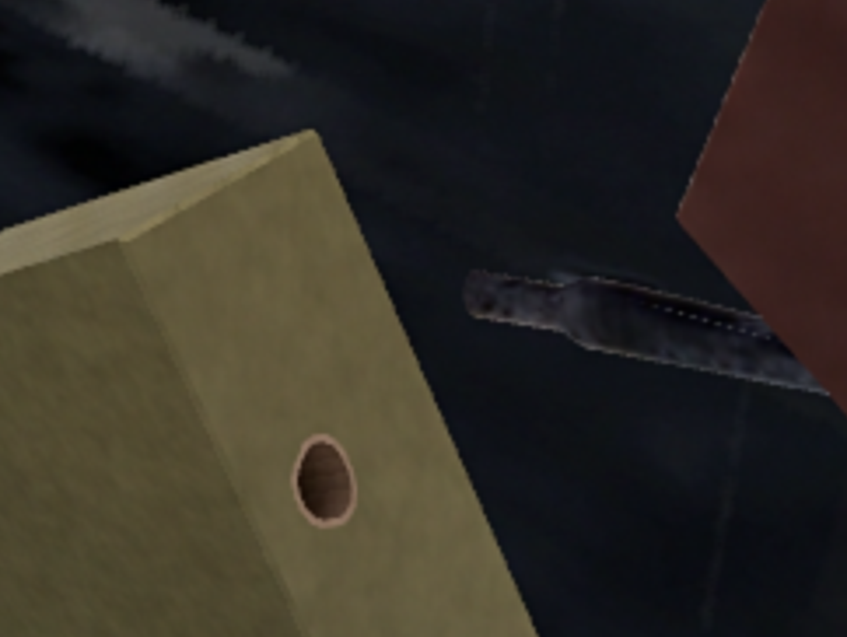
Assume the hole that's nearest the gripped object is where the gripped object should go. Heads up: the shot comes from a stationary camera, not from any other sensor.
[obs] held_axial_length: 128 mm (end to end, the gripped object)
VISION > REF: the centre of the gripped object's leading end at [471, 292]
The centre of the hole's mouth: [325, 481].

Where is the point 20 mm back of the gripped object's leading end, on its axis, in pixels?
[714, 332]

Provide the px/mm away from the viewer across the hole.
10.6

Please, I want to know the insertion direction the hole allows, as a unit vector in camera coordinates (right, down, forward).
[-0.72, 0.12, 0.68]

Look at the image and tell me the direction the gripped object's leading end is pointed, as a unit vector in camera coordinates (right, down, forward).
[-0.72, -0.18, 0.67]

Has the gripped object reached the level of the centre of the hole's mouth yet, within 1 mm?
No

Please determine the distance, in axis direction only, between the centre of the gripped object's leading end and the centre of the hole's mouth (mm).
14 mm

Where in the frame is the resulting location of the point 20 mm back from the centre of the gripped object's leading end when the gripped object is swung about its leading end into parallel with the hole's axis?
[714, 233]

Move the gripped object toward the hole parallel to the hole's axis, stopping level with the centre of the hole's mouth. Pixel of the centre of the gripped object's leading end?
[328, 327]

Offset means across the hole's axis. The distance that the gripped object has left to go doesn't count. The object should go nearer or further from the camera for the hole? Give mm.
Nearer, 3 mm.

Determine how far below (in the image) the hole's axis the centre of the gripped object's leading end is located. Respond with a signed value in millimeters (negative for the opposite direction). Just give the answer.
-10

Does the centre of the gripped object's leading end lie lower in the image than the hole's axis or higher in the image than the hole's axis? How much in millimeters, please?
Higher, 10 mm

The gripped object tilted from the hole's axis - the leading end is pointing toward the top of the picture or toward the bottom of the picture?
Up

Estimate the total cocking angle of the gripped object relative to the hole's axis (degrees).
17°
